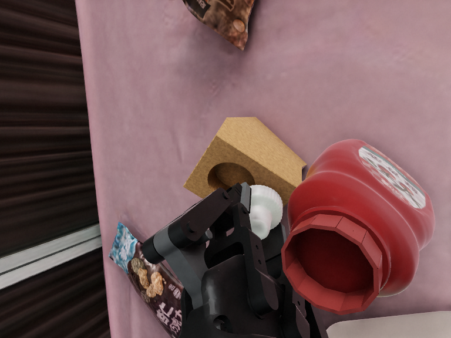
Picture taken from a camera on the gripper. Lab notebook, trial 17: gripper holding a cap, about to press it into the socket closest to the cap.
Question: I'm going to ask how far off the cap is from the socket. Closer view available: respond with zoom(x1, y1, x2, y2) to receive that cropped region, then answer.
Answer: zoom(190, 120, 360, 290)
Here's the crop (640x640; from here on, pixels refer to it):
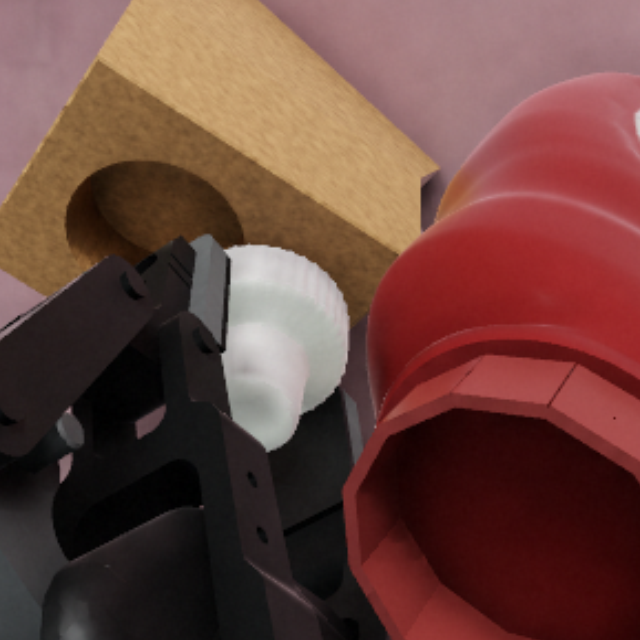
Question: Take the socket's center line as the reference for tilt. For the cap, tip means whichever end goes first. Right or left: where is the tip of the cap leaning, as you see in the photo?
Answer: left
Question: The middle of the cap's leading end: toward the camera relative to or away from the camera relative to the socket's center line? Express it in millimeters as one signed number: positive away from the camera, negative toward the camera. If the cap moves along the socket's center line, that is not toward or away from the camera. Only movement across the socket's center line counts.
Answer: 11
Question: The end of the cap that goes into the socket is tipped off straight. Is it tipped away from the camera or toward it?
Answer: away
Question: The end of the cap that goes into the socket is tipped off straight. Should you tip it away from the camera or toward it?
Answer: toward
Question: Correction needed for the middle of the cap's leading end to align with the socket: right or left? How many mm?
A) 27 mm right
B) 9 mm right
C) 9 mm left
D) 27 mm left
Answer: D
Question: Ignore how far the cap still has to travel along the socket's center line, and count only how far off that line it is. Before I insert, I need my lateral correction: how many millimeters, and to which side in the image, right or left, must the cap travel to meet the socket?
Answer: 27 mm, left
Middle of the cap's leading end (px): (258, 316)
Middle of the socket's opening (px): (153, 239)
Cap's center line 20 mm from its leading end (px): (252, 374)
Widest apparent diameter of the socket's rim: 184 px
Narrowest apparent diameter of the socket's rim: 144 px
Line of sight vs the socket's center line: 38.2°
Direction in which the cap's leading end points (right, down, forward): [0.18, -0.49, 0.85]
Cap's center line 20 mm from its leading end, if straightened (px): (246, 377)
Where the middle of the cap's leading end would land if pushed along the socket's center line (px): (260, 309)
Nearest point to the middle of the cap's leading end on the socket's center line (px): (150, 244)
